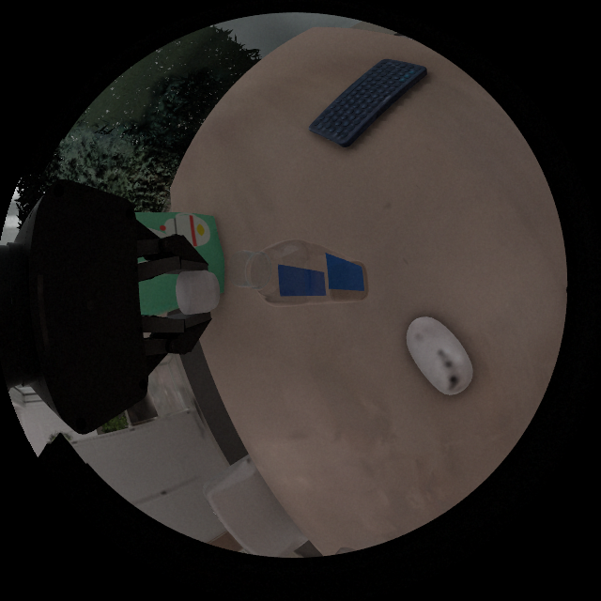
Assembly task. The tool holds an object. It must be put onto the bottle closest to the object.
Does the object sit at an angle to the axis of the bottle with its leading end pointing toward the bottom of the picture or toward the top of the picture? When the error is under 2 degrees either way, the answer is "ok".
Up
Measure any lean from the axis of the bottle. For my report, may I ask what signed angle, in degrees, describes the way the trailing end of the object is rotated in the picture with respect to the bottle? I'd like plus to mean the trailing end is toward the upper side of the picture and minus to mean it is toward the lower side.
-5°
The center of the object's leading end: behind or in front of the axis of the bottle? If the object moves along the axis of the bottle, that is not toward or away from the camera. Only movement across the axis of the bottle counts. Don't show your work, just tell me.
Behind
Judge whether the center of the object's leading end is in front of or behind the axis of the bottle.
Behind
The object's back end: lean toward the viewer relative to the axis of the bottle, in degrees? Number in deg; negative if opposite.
-2
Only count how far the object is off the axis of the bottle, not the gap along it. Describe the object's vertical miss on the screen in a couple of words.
Too far down
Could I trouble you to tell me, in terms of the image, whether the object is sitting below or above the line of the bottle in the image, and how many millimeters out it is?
Below, 17.5 mm
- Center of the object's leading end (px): x=210, y=290
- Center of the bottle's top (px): x=240, y=268
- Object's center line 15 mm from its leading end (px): x=193, y=292
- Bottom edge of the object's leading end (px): x=211, y=309
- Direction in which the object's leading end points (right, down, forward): [0.60, -0.10, 0.79]
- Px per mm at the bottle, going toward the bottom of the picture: 1.4
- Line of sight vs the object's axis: 61 degrees
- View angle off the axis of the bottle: 52 degrees
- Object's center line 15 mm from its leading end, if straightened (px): x=193, y=290
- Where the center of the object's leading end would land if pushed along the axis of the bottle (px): x=218, y=290
